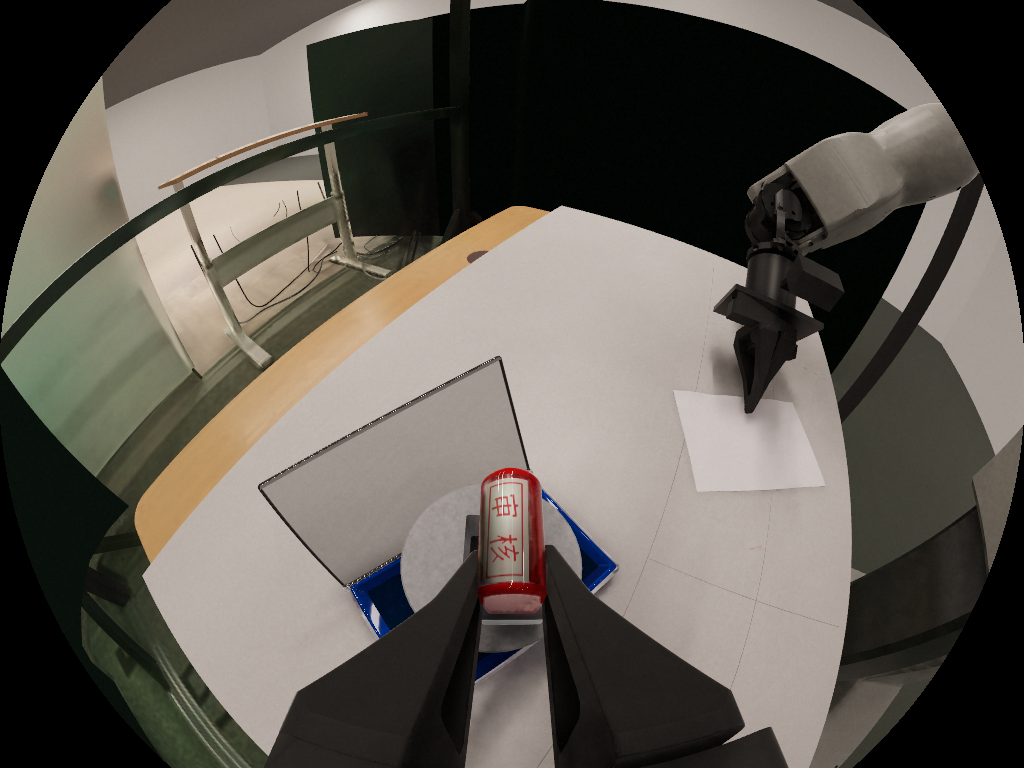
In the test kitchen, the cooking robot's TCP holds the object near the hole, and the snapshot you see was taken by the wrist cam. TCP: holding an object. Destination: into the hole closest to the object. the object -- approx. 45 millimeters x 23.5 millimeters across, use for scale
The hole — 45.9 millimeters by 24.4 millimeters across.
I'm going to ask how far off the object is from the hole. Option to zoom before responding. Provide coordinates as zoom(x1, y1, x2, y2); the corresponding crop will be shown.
zoom(390, 490, 590, 690)
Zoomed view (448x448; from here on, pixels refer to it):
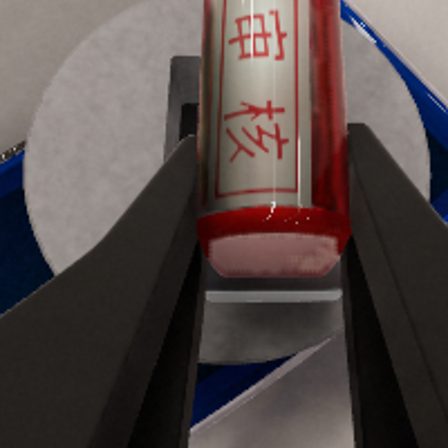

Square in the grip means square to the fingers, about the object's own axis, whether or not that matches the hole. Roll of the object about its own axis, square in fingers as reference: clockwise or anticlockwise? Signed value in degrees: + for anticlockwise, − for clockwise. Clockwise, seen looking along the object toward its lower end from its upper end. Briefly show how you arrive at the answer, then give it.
Across its lower end, its midline runs from (206, 183) to (336, 182)
Square in the fingers, that would run from (206, 182) to (336, 184)
So it's rolled about 1° anticlockwise
=> 1

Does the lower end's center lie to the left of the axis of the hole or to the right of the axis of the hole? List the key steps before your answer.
Lower end at (271, 184), hole at (226, 163)
Gap along the axis ≈ 8.1 mm
Pushed straight in, it lands at (270, 192)
Its miss has a component of 44.4 px to the right
Scale that way ≈ 5.2 px/mm
Offset = 44.4 / 5.2 = 8.5 mm
=> Right

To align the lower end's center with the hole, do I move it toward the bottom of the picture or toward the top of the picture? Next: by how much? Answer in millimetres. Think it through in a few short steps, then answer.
Lower end at (271, 184), hole at (226, 163)
Gap along the axis ≈ 8.1 mm
Pushed straight in, it lands at (270, 192)
Its miss has a component of 28.5 px toward the bottom of the picture
Scale that way ≈ 4.85 px/mm
Offset = 28.5 / 4.85 = 5.9 mm
=> Up, 5.9 mm

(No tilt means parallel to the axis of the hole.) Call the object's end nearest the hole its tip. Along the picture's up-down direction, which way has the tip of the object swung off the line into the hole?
Downward

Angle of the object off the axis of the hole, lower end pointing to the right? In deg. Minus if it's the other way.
2

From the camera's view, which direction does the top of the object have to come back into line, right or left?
Right

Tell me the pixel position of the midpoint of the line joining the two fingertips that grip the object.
(274, 160)

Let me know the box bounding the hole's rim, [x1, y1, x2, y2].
[156, 54, 289, 278]

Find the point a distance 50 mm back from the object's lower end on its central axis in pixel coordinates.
(272, 89)

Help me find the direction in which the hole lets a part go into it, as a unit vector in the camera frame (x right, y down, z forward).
[-0.04, 0.68, 0.73]

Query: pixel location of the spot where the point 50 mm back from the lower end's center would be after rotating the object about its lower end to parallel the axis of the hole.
(285, 102)

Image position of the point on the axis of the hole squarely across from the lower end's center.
(225, 153)
